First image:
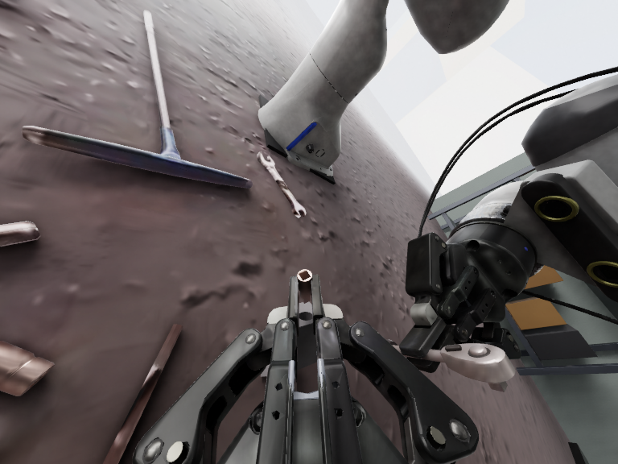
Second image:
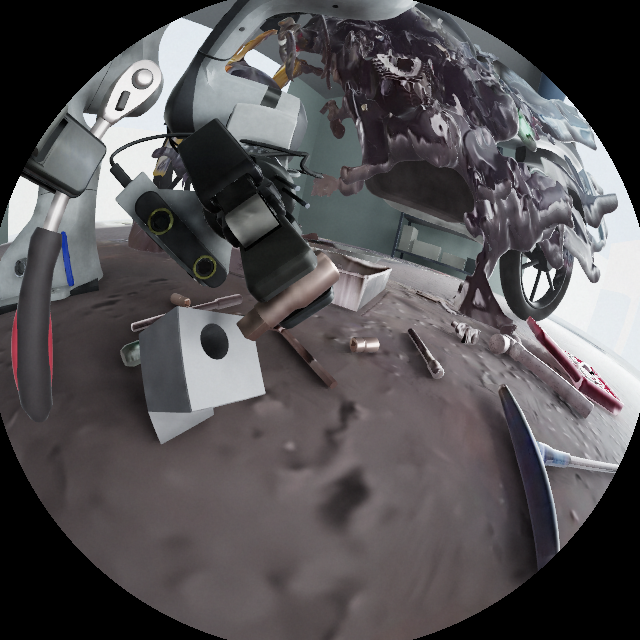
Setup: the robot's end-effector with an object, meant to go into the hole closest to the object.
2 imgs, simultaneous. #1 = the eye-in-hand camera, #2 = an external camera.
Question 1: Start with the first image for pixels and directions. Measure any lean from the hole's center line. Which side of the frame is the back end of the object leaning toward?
Left
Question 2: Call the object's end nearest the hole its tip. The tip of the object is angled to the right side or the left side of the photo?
It is angled to the right side.
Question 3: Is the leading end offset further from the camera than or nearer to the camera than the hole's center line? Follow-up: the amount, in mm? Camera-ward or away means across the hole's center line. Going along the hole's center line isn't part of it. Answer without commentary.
Further, 0.6 mm
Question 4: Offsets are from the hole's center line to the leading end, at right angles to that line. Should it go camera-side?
Yes.
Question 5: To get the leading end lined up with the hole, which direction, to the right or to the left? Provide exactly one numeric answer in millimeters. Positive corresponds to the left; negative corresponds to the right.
-0.5
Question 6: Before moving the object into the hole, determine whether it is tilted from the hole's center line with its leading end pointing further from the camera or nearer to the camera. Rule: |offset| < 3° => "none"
Further
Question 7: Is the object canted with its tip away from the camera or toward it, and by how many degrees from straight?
Tip away from the camera, 32.1°
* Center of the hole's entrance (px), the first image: (305, 316)
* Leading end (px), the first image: (305, 299)
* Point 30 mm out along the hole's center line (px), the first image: (307, 283)
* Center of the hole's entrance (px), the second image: (215, 341)
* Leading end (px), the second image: (244, 333)
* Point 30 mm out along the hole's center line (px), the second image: (282, 316)
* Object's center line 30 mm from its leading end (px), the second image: (318, 271)
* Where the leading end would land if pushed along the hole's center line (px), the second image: (215, 343)
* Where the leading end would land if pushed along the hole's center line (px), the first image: (305, 315)
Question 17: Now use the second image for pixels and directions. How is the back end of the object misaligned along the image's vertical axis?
Tilted up
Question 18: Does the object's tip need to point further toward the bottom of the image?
No
